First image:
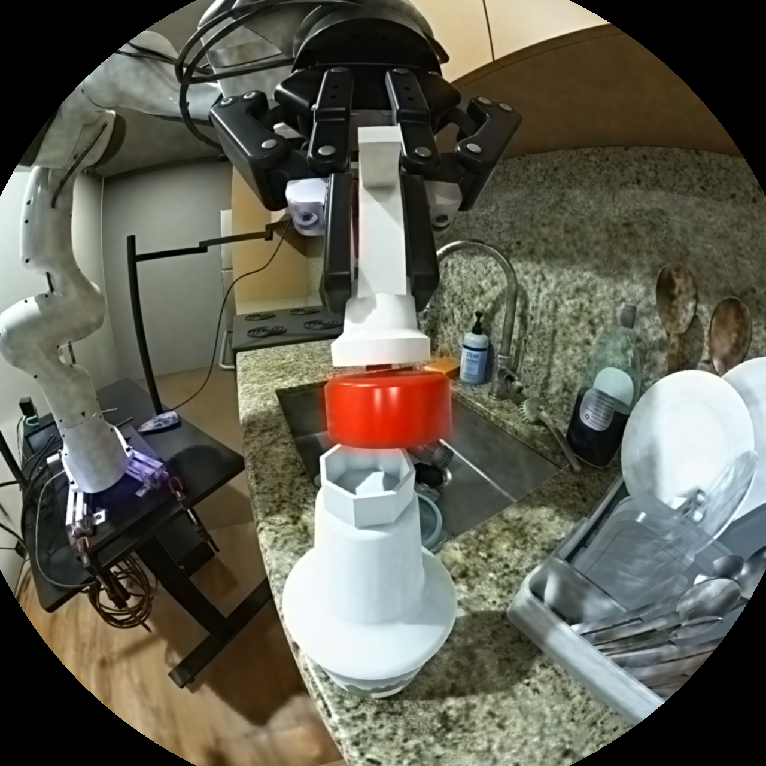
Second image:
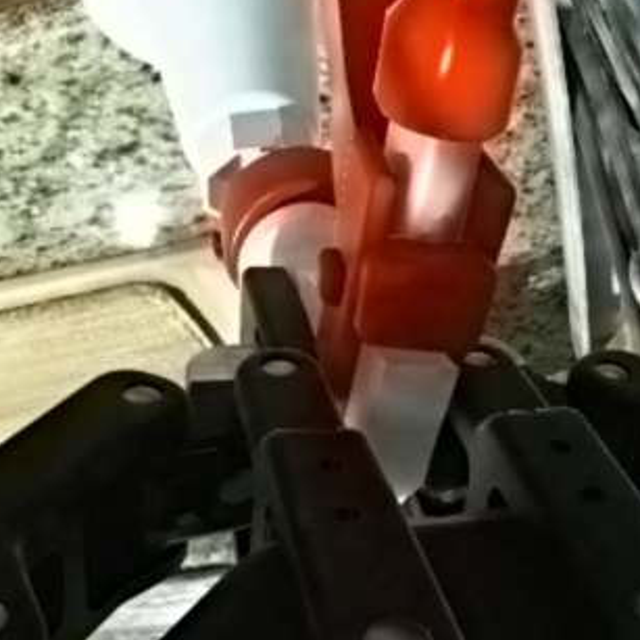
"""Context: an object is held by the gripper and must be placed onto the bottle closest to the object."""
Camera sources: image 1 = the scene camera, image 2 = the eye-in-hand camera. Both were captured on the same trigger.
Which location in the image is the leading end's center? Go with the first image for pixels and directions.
(389, 430)
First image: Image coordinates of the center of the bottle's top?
(366, 464)
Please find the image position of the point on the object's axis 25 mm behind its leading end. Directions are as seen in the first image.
(384, 336)
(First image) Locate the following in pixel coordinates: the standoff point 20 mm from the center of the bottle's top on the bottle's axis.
(365, 401)
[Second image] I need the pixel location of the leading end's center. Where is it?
(296, 215)
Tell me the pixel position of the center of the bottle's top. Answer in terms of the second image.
(259, 188)
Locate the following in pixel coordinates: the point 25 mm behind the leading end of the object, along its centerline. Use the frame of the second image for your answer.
(314, 281)
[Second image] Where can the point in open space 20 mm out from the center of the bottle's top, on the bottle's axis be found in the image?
(270, 260)
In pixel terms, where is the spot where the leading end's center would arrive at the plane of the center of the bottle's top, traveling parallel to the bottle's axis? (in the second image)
(290, 181)
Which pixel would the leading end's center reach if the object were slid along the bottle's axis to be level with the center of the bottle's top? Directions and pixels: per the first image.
(388, 458)
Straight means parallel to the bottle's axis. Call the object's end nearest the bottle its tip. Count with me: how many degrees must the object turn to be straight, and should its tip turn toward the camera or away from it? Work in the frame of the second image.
20 degrees, toward the camera.
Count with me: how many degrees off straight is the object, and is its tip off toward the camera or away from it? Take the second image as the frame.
20 degrees, away from the camera.
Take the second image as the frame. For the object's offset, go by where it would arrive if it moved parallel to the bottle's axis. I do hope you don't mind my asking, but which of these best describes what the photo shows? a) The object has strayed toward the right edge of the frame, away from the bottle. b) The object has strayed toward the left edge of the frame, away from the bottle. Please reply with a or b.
a
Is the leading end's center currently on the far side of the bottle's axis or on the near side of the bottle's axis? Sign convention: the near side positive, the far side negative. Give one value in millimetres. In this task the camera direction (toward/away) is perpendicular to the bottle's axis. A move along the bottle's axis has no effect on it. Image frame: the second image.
0
